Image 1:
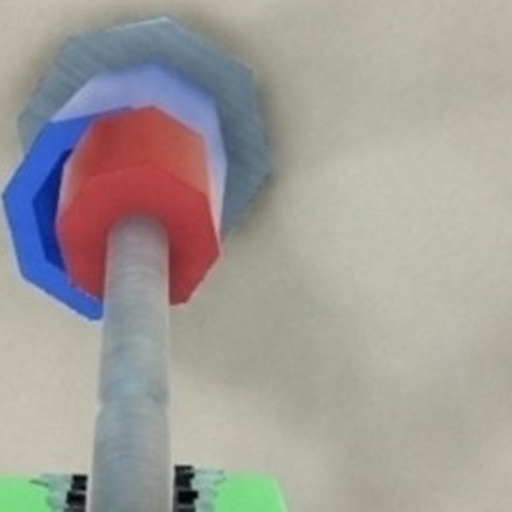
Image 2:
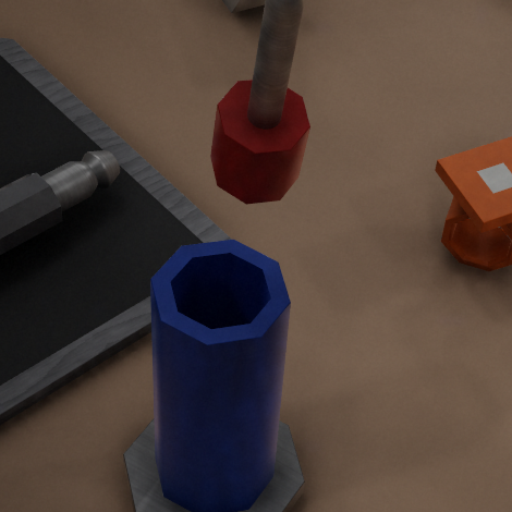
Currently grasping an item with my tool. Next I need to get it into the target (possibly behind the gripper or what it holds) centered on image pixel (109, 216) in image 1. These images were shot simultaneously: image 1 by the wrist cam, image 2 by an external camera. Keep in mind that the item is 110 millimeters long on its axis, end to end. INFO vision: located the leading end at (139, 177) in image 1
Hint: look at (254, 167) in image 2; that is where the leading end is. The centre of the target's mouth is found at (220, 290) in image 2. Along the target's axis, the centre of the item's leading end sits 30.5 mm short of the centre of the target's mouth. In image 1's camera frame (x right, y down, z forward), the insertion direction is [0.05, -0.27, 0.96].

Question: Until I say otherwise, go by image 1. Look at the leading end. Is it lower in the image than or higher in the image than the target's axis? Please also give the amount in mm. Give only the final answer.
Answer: 10.4 mm higher
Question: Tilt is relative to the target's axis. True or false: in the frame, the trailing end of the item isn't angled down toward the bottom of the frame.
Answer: False
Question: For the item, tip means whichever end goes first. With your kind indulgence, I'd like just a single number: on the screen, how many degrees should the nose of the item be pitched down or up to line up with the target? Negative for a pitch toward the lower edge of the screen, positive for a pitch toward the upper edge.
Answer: -12.2°
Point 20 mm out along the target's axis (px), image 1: (97, 241)
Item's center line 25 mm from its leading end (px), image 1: (137, 255)
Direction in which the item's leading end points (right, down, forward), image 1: [-0.01, -0.47, 0.88]
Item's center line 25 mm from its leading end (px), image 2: (266, 104)
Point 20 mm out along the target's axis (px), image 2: (222, 233)
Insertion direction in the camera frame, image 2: [-0.19, 0.59, 0.78]
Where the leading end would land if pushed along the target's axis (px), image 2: (249, 256)
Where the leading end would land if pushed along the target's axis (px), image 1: (153, 145)
